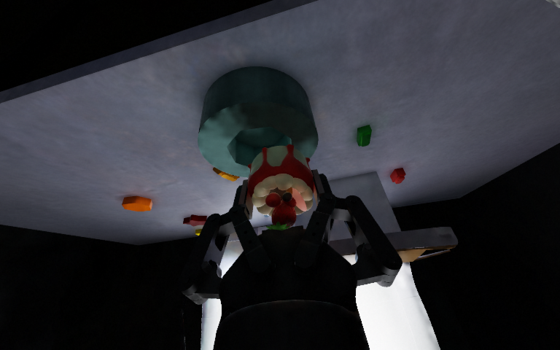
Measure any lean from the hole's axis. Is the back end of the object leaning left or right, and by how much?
Left, 2°
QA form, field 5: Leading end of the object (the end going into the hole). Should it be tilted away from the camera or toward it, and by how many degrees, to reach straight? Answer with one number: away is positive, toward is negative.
-18°
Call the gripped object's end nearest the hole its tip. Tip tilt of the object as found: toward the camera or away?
As found, the tip is tilted 18° away from the camera.
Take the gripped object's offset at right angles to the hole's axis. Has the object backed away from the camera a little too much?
Yes
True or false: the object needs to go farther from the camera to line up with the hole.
False
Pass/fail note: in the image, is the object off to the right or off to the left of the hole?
Off to the right
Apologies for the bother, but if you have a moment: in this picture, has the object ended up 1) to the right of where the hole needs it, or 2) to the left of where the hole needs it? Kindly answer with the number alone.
1
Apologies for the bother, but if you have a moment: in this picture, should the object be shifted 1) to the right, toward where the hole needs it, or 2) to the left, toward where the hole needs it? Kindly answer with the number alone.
2
